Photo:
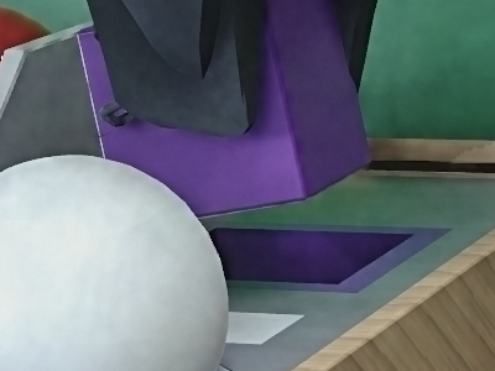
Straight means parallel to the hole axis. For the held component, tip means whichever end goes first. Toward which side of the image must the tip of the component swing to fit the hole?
Left

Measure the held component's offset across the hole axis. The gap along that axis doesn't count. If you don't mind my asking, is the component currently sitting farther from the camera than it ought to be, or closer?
closer

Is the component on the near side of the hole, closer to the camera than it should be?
Yes

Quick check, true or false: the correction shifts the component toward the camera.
False

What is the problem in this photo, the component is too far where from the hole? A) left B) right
A

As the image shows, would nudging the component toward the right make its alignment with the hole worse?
No

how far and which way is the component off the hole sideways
2.5 mm left

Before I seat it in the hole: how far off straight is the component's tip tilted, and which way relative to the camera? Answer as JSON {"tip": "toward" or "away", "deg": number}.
{"tip": "toward", "deg": 5}

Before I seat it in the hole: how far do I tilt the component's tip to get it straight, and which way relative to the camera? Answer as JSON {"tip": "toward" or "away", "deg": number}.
{"tip": "away", "deg": 5}
